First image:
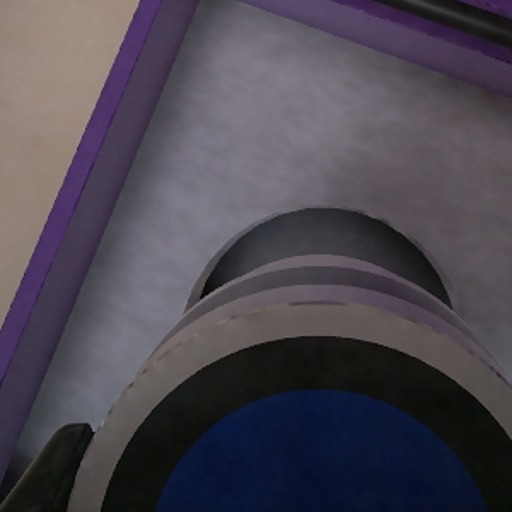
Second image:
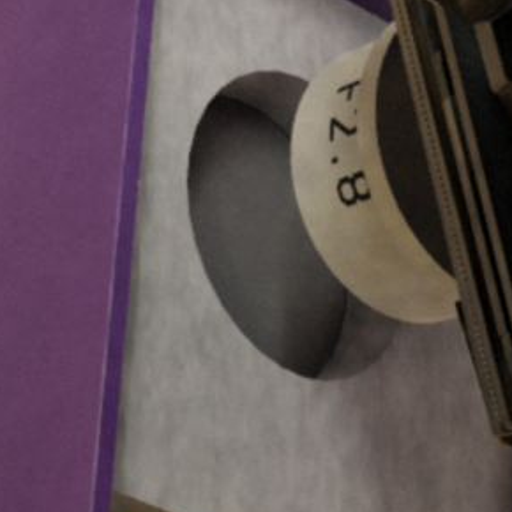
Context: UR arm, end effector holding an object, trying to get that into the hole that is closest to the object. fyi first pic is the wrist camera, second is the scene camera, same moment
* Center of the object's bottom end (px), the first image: (321, 406)
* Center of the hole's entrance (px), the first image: (322, 352)
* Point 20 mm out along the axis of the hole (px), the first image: (321, 369)
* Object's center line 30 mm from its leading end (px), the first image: (321, 493)
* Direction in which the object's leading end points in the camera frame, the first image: [0.04, 0.03, 1.00]
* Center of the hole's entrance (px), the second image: (301, 223)
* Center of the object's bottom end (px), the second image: (399, 184)
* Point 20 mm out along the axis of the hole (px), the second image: (384, 195)
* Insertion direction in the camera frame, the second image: [-0.65, 0.29, 0.70]
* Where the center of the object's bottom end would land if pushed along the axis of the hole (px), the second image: (284, 223)
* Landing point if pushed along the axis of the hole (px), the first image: (322, 376)
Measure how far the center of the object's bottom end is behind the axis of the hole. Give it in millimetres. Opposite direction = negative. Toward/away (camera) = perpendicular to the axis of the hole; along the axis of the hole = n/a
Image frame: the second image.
-4
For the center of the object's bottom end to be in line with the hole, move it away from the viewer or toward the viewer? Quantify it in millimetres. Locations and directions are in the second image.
Away, 4 mm
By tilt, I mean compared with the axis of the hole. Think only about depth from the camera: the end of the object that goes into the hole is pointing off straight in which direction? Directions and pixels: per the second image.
Away from the camera
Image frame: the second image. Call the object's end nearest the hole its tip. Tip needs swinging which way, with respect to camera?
Toward the camera.
